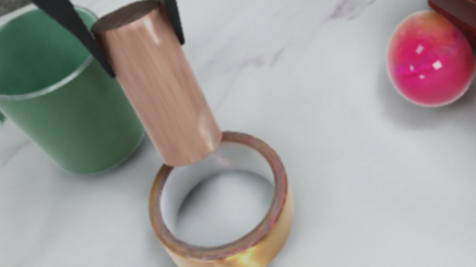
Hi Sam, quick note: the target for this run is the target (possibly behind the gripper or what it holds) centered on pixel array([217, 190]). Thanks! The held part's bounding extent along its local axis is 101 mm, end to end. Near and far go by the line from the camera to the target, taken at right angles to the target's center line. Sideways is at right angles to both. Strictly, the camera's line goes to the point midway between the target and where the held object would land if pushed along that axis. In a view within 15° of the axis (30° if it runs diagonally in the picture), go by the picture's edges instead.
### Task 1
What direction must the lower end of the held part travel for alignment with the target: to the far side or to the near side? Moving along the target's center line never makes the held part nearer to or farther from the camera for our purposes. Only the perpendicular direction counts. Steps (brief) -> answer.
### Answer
Lower end at (192, 145), target at (217, 190)
Gap along the axis ≈ 15.6 mm
Pushed straight in, it lands at (198, 158)
Its miss has a component of 37.3 px to the far side
Scale that way ≈ 1.22 px/mm
Offset = 37.3 / 1.22 = 30.6 mm
Answer: Near side

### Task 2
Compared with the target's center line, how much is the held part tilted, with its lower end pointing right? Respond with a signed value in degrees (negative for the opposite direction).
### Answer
+1

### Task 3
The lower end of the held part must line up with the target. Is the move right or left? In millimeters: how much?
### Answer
2.2 mm right

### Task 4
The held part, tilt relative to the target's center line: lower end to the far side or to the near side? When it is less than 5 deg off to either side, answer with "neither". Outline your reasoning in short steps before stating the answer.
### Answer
If it were straight, the held part would be seen about 37° from end-on
It's seen about 59° from end-on
Its upper end leans 59 - 37 = 22° to the far side, so its lower end points to the near side
Answer: Near side
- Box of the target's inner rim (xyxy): [159, 141, 274, 246]
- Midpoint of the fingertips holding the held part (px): (150, 60)
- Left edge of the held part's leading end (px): (162, 160)
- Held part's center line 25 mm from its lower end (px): (177, 116)
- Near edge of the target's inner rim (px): (240, 238)
